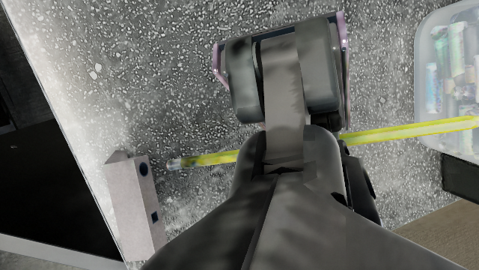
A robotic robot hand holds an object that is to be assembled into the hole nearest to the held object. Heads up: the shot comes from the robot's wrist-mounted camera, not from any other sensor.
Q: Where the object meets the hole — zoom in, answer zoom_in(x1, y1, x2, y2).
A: zoom_in(110, 100, 210, 200)
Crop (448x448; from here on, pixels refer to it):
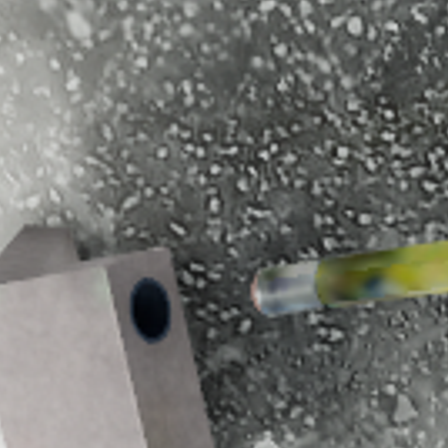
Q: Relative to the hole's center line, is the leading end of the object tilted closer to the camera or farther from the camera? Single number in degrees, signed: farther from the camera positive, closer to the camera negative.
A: -2
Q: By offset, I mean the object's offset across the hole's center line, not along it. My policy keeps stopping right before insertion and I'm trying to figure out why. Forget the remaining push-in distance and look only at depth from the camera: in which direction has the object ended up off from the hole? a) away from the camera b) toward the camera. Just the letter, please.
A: a
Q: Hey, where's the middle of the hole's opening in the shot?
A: (150, 310)
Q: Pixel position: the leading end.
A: (261, 295)
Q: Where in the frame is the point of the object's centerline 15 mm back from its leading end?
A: (348, 283)
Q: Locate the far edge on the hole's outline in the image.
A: (168, 307)
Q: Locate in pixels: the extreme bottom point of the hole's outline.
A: (155, 338)
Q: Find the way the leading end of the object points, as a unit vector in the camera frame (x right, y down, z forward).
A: [-0.95, 0.15, 0.26]
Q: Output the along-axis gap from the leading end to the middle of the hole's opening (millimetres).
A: 16.1
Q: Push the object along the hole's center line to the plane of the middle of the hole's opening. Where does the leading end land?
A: (173, 310)
